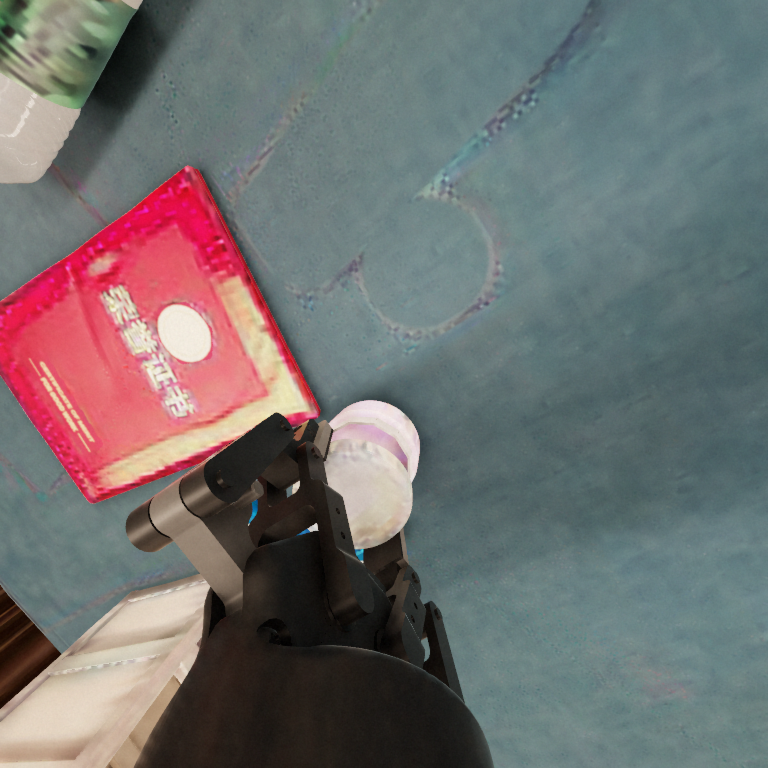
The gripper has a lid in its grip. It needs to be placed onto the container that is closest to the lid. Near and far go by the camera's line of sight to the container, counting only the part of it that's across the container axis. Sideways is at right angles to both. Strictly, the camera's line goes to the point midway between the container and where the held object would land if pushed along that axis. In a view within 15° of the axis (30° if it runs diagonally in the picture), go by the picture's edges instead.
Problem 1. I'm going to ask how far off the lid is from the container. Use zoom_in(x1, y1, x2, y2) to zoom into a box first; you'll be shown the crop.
zoom_in(250, 390, 480, 620)
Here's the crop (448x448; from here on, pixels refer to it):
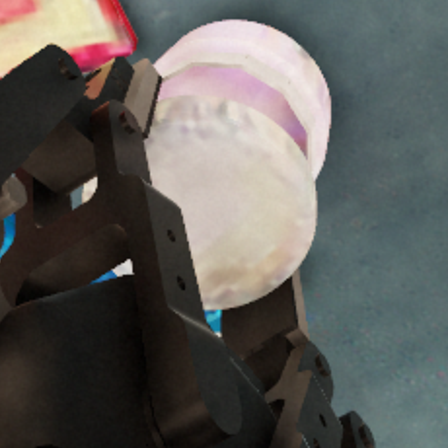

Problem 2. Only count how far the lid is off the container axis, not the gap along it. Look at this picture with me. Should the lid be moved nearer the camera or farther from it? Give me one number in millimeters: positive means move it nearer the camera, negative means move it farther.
+4.1 mm

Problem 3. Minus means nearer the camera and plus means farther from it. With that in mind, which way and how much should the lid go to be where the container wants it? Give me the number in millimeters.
-4.1 mm

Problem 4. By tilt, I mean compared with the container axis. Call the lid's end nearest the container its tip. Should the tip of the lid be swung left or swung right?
It should be swung right.

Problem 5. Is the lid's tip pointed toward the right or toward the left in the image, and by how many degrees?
Toward the left, 9°
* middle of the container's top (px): (221, 148)
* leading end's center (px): (202, 195)
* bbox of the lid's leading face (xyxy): [90, 93, 315, 285]
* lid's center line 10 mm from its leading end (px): (196, 219)
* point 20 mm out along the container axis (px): (202, 185)
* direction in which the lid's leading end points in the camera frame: [0.06, -0.33, 0.94]
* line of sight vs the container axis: 33°
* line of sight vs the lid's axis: 37°
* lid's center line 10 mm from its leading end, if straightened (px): (191, 217)
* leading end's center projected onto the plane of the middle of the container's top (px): (219, 160)
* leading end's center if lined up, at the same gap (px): (204, 181)
